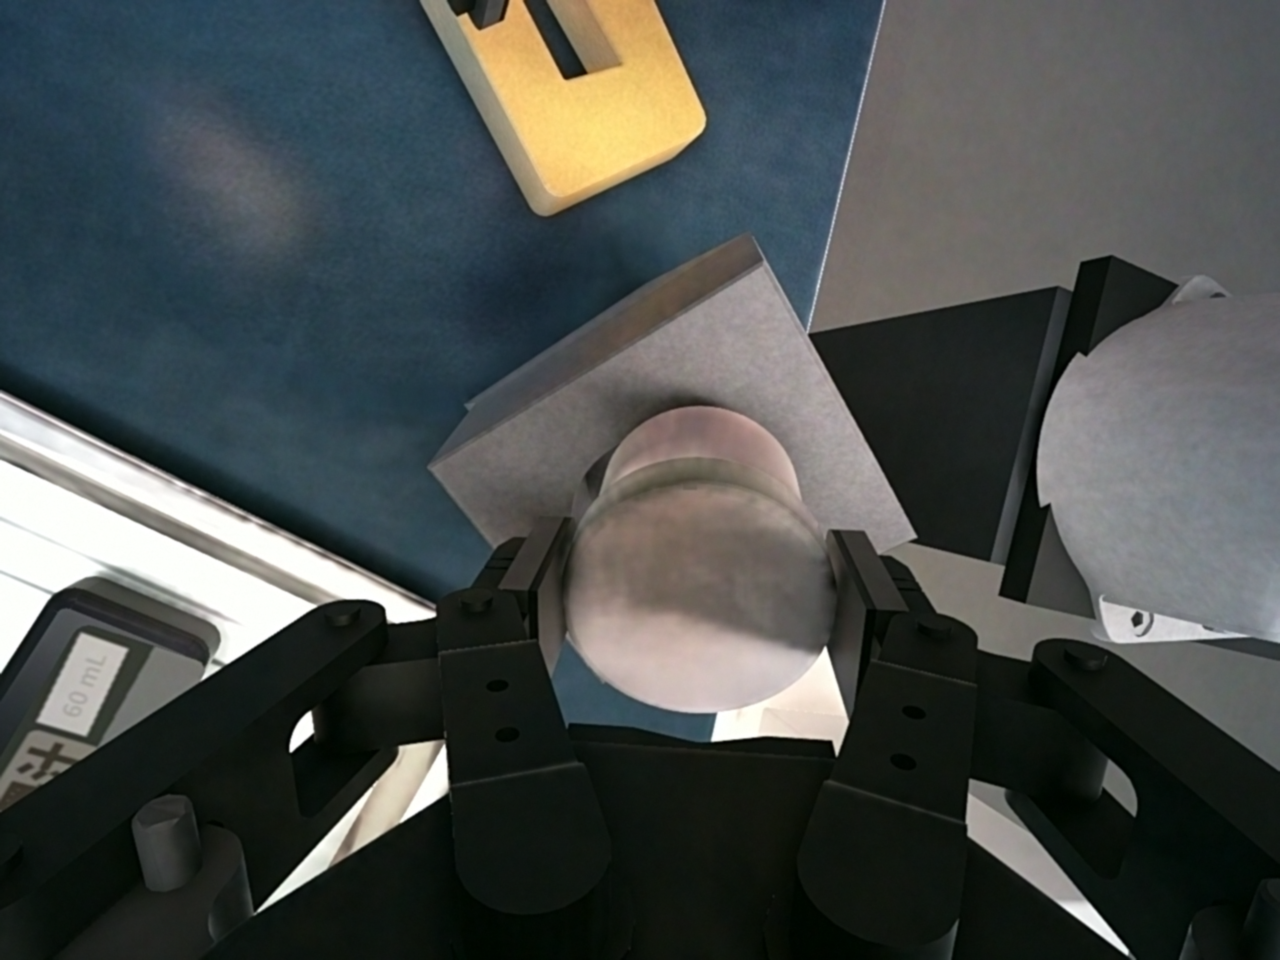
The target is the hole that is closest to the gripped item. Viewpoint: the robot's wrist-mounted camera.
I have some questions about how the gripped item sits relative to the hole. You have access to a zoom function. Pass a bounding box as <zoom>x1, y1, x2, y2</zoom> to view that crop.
<zoom>450, 190, 960, 700</zoom>
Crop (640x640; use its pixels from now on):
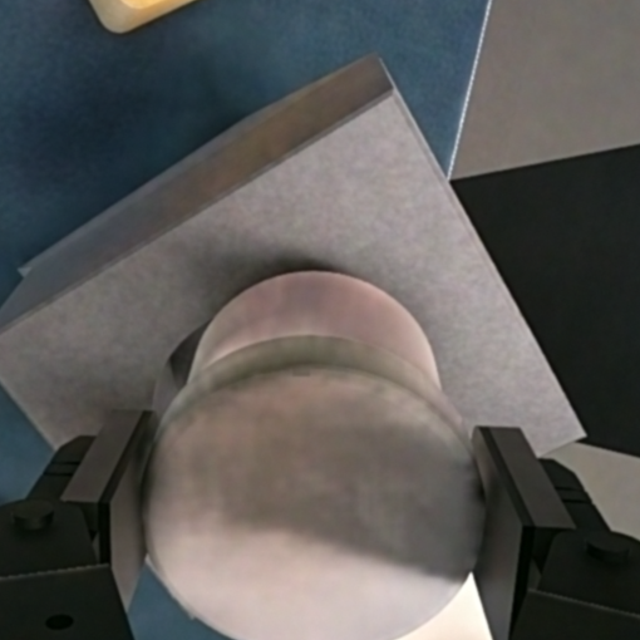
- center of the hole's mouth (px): (275, 420)
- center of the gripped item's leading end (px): (313, 380)
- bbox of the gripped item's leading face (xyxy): [196, 270, 432, 480]
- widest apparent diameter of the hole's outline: 249 px
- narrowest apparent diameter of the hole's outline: 217 px
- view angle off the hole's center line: 29°
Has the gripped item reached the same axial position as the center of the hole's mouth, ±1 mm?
no
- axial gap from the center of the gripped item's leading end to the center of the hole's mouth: 9.1 mm
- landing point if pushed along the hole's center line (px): (312, 361)
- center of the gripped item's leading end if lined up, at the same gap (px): (274, 441)
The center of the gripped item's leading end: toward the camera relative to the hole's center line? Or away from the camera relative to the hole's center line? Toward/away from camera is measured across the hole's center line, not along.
toward
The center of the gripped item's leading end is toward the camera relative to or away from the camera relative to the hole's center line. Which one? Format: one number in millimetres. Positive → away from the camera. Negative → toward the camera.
-14.1
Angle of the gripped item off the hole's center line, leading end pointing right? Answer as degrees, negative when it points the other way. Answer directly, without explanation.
+1
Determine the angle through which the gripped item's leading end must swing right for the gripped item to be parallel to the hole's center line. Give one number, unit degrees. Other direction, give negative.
-1
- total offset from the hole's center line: 16.0 mm
